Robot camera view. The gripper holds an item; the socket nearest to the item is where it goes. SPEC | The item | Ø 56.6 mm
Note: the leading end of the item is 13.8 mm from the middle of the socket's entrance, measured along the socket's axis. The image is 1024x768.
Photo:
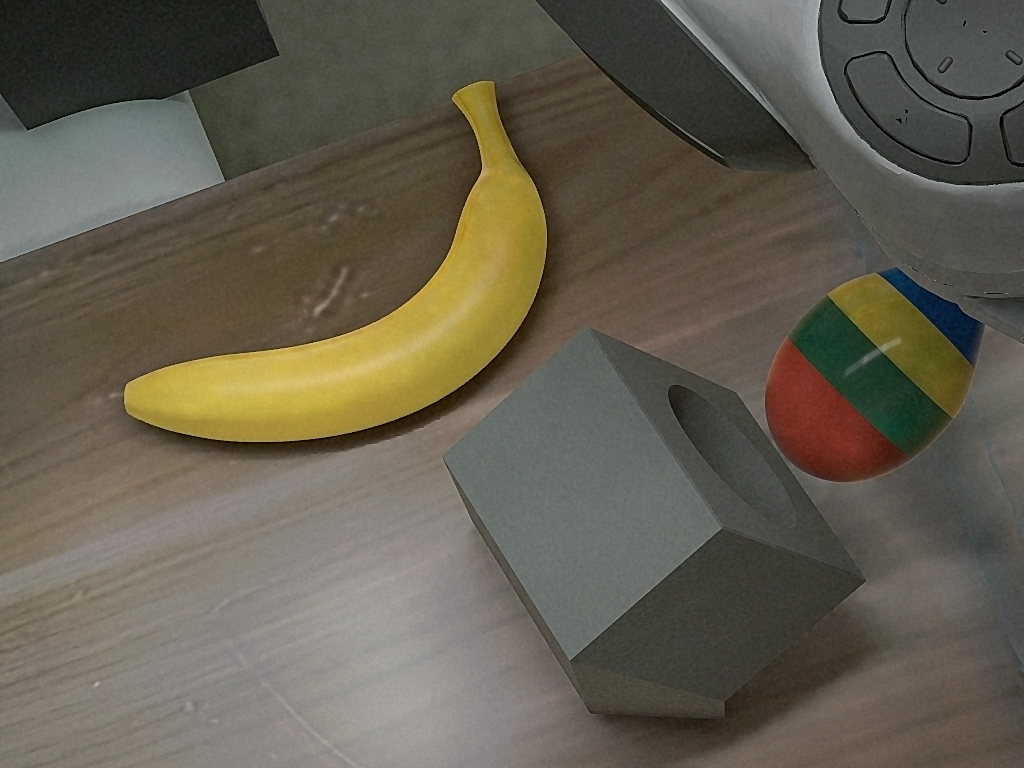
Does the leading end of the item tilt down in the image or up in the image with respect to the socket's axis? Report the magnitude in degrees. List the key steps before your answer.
Leading end at (788, 460)
50 mm back along its center line: (900, 345)
If it were straight, that would be at (907, 356)
The difference has a component of 13.1 px up in the image
At about 3.23 px/mm, that's 13.1 / 3.23 = 4.1 mm
Its rear end leans asin(4.1 / 50) = 5° that way, so its leading end points down in the image
=> 5° down
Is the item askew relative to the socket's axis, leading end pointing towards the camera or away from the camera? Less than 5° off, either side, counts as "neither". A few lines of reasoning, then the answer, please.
If it were straight, the item would be seen about 76° from end-on
It's seen about 87° from end-on
Its rear end leans 87 - 76 = 11° away from the camera, so its leading end points towards the camera
=> towards
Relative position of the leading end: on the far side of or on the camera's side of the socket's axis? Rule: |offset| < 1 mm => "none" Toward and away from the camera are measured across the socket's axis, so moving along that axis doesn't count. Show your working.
Leading end at (788, 460), socket at (732, 455)
Gap along the axis ≈ 13.8 mm
Pushed straight in, it lands at (756, 488)
Its miss has a component of 3.5 px towards the camera
Scale that way ≈ 0.79 px/mm
Offset = 3.5 / 0.79 = 4.4 mm
=> camera's side
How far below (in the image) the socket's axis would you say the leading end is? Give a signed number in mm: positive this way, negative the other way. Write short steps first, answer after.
Leading end at (788, 460), socket at (732, 455)
Gap along the axis ≈ 13.8 mm
Pushed straight in, it lands at (756, 488)
Its miss has a component of 40.3 px down in the image
Scale that way ≈ 3.18 px/mm
Offset = 40.3 / 3.18 = 12.7 mm
=> 12.7
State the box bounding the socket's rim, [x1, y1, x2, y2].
[667, 384, 796, 527]
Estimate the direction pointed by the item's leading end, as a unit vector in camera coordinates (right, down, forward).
[-0.69, 0.72, 0.09]
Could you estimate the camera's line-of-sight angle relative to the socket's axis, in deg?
76
